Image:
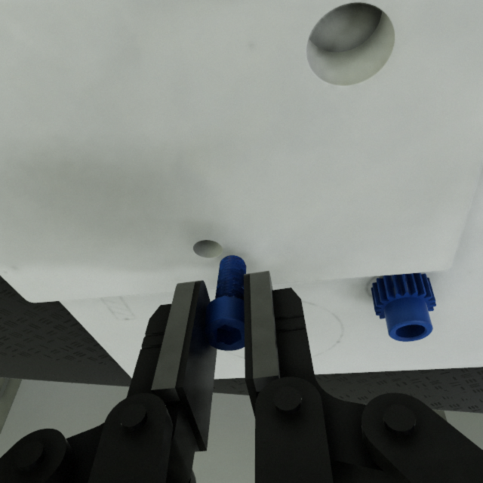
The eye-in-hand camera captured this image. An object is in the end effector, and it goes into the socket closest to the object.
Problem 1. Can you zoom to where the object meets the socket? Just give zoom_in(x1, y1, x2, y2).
zoom_in(160, 230, 320, 390)
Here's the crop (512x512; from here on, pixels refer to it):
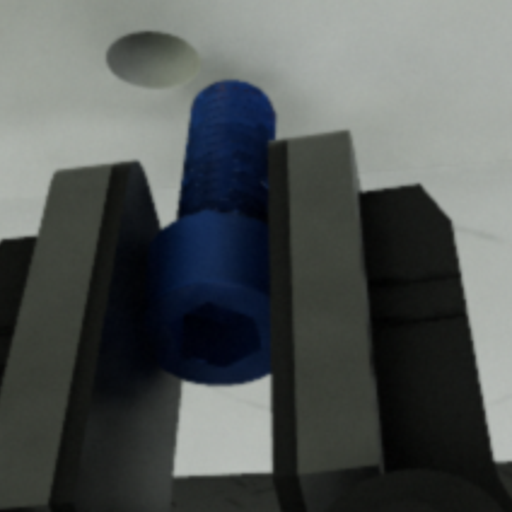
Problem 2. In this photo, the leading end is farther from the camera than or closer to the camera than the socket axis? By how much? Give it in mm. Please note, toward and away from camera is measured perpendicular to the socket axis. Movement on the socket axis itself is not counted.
farther, 0.8 mm
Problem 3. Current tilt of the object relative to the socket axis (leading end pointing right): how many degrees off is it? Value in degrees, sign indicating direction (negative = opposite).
1.1
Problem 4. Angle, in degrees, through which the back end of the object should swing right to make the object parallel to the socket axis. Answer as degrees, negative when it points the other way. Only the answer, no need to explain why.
1.1
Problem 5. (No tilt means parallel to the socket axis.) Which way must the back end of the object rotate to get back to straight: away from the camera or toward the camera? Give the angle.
Away from the camera, 13.4°
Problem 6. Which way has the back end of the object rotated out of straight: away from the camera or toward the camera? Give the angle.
Toward the camera, 13.4°
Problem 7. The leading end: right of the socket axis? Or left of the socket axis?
right
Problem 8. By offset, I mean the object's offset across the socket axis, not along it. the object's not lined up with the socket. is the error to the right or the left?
to the right
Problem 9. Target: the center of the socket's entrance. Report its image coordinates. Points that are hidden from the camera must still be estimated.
(153, 62)
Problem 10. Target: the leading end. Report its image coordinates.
(233, 113)
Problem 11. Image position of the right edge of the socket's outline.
(199, 65)
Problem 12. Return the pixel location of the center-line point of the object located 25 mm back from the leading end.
(220, 311)
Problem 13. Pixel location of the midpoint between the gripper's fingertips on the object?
(222, 287)
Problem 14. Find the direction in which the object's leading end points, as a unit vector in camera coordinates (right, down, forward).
[0.03, -0.61, 0.79]
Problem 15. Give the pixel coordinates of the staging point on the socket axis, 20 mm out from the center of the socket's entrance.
(136, 239)
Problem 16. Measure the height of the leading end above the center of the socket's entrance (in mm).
4.9 mm
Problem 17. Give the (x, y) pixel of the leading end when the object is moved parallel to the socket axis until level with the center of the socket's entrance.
(235, 72)
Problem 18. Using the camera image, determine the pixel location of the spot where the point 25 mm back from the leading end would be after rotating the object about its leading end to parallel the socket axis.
(221, 351)
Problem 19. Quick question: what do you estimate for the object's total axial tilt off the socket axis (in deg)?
13.4 degrees
